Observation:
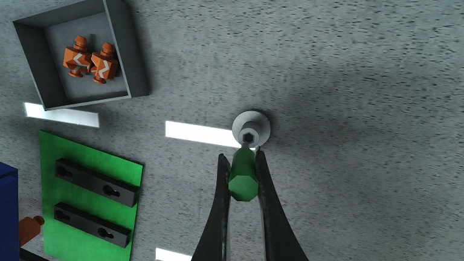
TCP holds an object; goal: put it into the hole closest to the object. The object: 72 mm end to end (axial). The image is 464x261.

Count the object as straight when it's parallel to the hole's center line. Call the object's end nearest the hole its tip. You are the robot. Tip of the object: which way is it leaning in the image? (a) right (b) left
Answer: b
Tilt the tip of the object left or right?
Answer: Right
